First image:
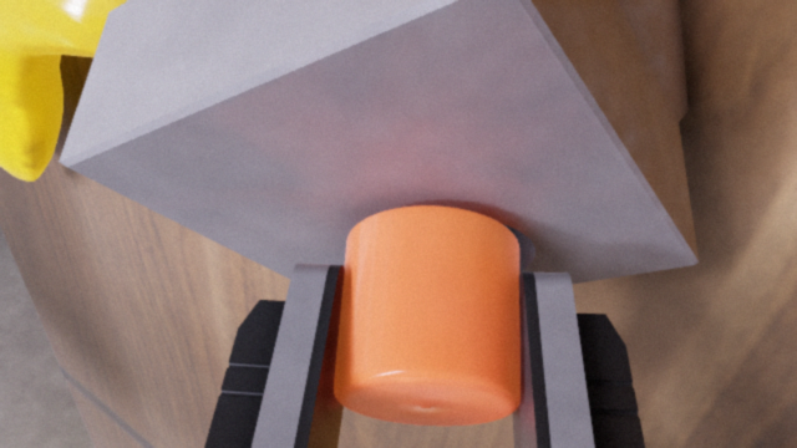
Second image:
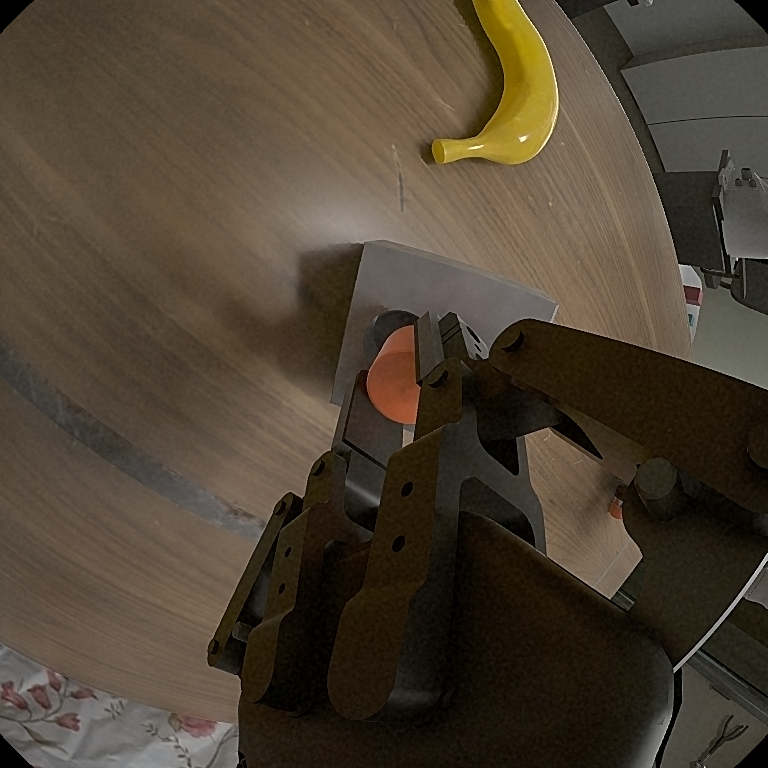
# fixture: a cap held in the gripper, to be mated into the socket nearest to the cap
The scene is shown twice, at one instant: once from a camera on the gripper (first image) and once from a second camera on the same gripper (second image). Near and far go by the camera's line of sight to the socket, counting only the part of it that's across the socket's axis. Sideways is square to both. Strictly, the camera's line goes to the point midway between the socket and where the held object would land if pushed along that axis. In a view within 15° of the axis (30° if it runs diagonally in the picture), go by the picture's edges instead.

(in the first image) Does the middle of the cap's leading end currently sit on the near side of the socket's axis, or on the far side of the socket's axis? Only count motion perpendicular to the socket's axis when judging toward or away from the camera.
Near side
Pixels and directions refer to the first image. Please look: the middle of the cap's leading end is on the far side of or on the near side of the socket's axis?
Near side
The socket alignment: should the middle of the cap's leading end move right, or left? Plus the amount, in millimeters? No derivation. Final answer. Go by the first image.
Right, 3.0 mm
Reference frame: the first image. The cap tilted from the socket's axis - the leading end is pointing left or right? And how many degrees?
0°
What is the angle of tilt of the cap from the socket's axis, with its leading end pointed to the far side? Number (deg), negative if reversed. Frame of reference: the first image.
+3
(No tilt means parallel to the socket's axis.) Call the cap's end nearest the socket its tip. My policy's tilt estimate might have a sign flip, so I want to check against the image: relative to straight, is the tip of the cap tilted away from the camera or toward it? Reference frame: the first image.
The tip is tilted away from the camera.
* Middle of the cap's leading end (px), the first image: (432, 249)
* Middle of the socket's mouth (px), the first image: (450, 253)
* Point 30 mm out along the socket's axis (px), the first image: (445, 435)
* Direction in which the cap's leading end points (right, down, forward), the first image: [0.06, -0.87, 0.49]
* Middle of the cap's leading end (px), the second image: (417, 359)
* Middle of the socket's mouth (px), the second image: (398, 346)
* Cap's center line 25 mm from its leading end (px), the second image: (406, 390)
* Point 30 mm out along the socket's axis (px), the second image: (377, 376)
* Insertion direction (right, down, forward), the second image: [0.25, -0.40, 0.88]
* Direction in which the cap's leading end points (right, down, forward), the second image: [0.22, -0.44, 0.87]
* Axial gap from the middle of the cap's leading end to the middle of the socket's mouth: 2.9 mm
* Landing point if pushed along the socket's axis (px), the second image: (418, 357)
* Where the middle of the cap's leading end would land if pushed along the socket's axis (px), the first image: (433, 232)
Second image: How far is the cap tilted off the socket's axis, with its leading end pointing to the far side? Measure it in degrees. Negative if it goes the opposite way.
-1
